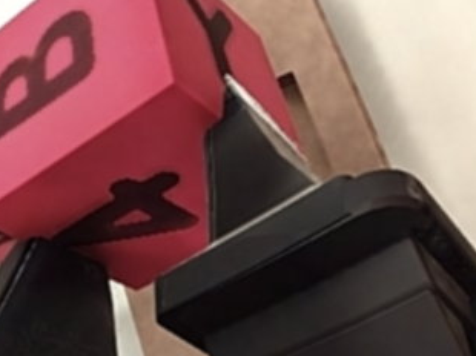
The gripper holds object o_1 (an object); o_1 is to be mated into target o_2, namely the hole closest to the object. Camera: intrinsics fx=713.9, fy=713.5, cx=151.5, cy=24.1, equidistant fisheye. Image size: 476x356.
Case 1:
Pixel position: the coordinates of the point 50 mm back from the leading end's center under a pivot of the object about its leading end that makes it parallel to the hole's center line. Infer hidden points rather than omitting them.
(105, 117)
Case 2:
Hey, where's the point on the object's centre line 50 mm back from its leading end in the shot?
(54, 59)
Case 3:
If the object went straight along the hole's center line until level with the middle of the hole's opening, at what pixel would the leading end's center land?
(245, 179)
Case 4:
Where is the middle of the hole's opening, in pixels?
(238, 193)
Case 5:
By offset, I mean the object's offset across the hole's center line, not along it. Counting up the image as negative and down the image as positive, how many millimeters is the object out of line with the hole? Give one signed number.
-4.5 mm
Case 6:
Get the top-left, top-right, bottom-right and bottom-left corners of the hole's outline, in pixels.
(129, 144), (292, 70), (362, 247), (181, 315)
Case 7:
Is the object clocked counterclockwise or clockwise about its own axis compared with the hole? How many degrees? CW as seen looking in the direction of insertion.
counterclockwise, 4°
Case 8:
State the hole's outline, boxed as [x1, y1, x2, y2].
[129, 70, 362, 315]
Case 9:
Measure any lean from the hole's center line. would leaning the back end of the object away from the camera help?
no
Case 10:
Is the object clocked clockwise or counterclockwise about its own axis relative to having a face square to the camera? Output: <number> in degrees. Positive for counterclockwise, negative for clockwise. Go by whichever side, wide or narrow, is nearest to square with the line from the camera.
-33
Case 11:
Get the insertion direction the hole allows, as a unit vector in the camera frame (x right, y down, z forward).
[0.41, 0.33, 0.85]
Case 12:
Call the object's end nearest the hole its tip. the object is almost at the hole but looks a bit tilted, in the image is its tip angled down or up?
its tip is angled down.
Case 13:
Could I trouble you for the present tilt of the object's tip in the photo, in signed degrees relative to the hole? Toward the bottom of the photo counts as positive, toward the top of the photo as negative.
+8°
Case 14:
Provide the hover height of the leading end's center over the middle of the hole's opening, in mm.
35.4 mm
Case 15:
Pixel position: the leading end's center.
(202, 160)
